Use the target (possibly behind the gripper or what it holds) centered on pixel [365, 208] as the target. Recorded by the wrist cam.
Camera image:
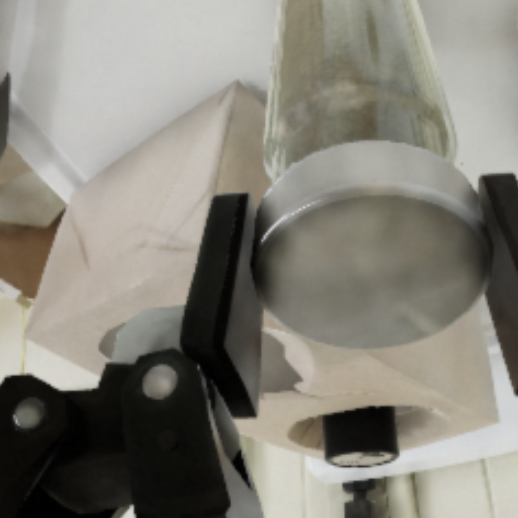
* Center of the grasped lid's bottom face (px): (369, 234)
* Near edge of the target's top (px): (359, 138)
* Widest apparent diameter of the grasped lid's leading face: 227 px
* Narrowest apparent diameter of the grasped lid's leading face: 165 px
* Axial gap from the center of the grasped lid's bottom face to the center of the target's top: 6.5 mm
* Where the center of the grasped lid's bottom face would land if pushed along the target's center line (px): (366, 208)
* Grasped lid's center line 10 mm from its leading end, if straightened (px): (373, 276)
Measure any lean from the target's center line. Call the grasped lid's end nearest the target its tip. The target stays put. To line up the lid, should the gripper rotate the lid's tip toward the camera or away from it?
Rotate the tip 9° toward the camera.
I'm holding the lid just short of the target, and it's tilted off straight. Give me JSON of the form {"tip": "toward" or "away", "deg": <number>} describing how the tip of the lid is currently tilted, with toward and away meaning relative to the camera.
{"tip": "away", "deg": 9}
